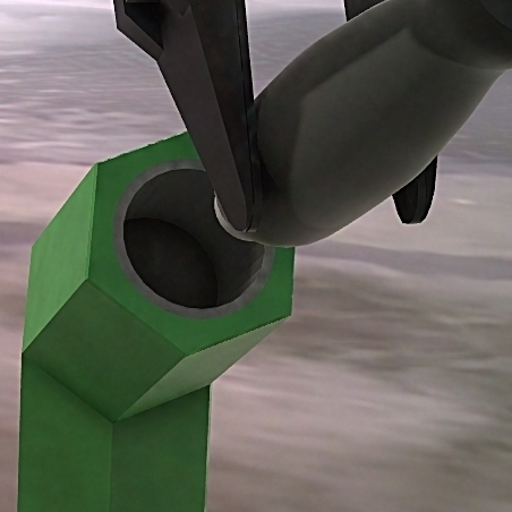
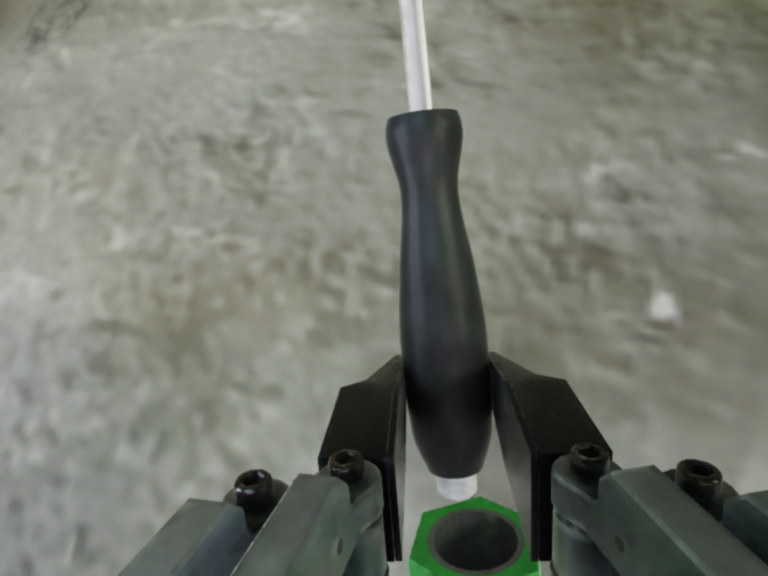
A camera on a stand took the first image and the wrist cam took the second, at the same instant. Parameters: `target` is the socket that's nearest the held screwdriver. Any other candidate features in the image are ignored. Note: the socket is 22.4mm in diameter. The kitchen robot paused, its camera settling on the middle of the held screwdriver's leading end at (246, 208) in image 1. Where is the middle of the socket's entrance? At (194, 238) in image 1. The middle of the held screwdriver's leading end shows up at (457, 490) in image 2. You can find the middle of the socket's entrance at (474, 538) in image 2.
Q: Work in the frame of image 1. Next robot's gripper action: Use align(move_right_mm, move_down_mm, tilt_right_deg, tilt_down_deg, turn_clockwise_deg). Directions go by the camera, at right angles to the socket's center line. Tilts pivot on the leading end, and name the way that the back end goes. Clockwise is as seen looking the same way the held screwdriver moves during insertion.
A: align(-3.4, 0.0, 0, -3, 0)
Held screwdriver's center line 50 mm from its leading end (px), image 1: (376, 99)
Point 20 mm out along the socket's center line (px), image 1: (236, 193)
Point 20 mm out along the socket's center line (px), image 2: (468, 472)
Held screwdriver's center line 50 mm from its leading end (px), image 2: (440, 305)
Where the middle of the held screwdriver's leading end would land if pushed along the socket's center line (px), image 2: (462, 538)
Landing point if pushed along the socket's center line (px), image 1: (215, 240)
